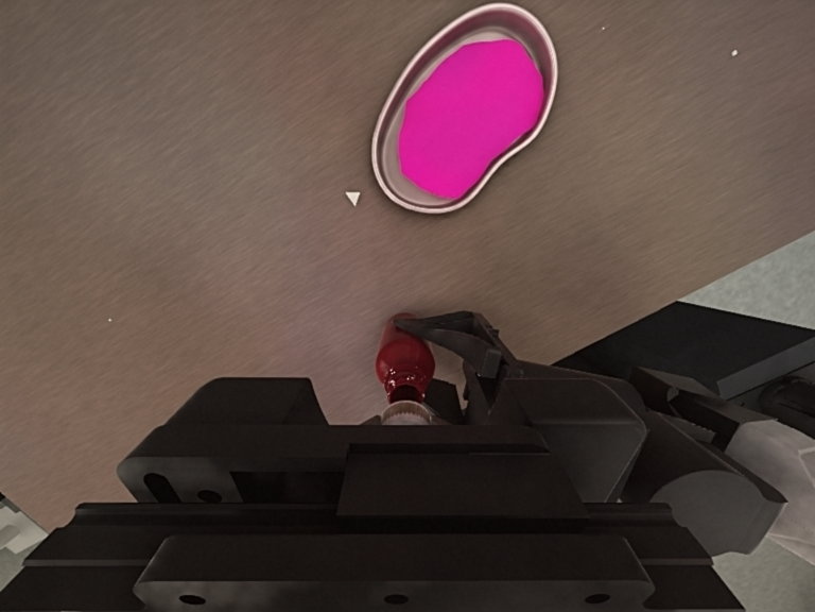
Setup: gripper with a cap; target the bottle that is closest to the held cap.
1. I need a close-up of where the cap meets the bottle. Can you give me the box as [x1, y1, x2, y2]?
[360, 360, 470, 470]
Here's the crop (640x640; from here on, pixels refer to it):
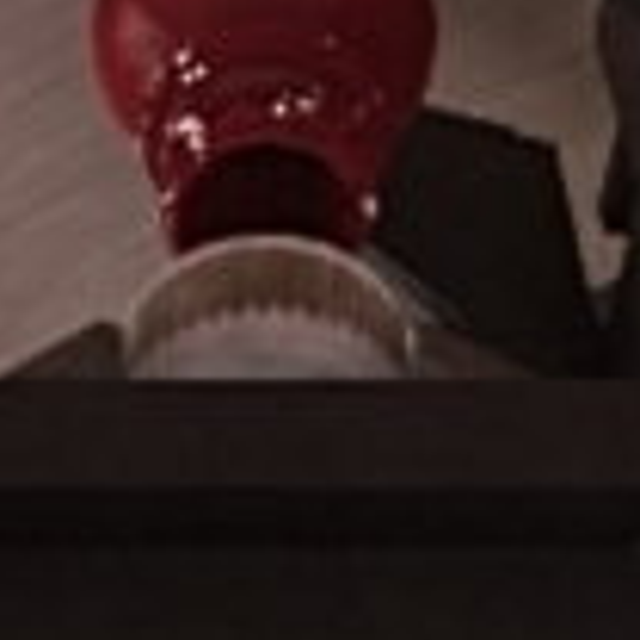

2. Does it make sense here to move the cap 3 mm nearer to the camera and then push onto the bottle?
Not yet. That move goes the wrong way. Swing the cap's back end 5° nearer to the camera, pivoting on its leading end. Shift the cap 3 mm further from the camera. Then push it straight on.
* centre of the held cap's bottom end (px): [264, 356]
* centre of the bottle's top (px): [267, 222]
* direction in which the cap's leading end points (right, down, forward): [-0.02, -0.32, 0.95]
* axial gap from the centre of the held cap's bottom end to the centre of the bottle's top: 28 mm
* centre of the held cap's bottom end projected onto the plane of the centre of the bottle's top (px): [262, 202]
